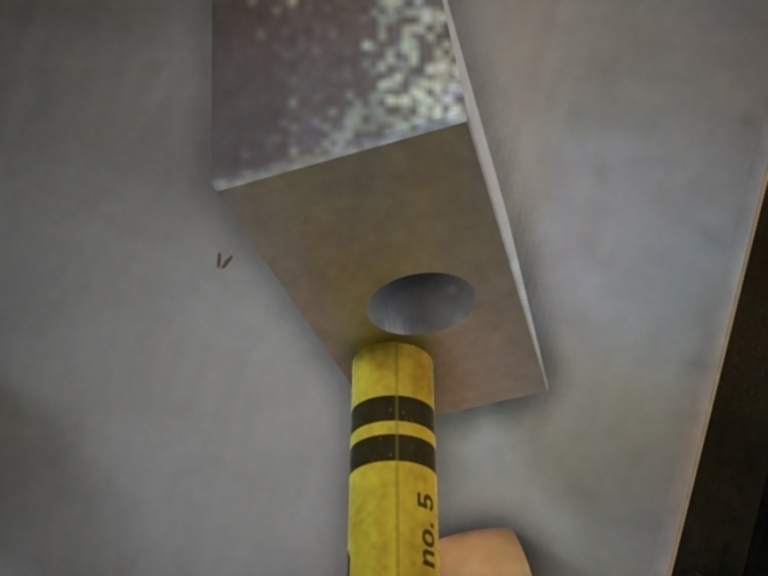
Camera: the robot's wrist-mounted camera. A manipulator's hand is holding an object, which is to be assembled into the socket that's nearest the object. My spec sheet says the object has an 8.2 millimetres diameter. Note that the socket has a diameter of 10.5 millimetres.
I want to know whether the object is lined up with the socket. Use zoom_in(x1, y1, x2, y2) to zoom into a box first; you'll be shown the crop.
zoom_in(120, 136, 560, 576)
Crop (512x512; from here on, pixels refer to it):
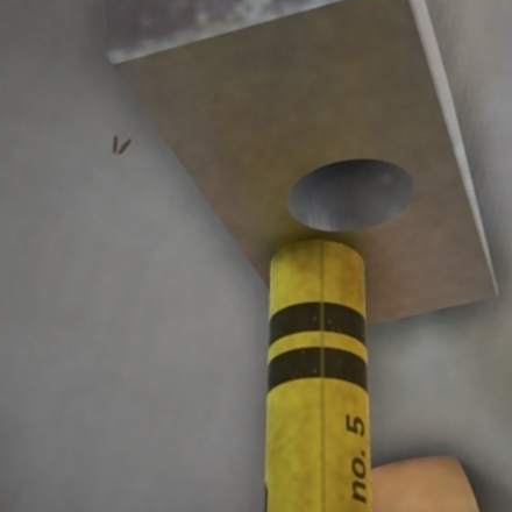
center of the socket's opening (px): (351, 197)
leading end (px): (317, 261)
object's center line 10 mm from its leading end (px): (317, 367)
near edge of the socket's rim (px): (347, 160)
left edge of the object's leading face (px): (271, 264)
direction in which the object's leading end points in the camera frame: [0.00, -0.82, 0.57]
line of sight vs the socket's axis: 57°
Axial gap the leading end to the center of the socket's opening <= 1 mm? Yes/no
yes
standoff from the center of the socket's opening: 0.5 mm
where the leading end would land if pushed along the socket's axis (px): (316, 257)
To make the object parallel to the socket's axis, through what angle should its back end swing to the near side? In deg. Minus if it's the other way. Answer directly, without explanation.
-1
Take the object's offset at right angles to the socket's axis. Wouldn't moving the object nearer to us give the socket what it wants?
Yes
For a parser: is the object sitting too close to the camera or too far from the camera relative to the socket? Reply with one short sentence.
It is too far from the camera.
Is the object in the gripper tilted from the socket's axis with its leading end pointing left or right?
right
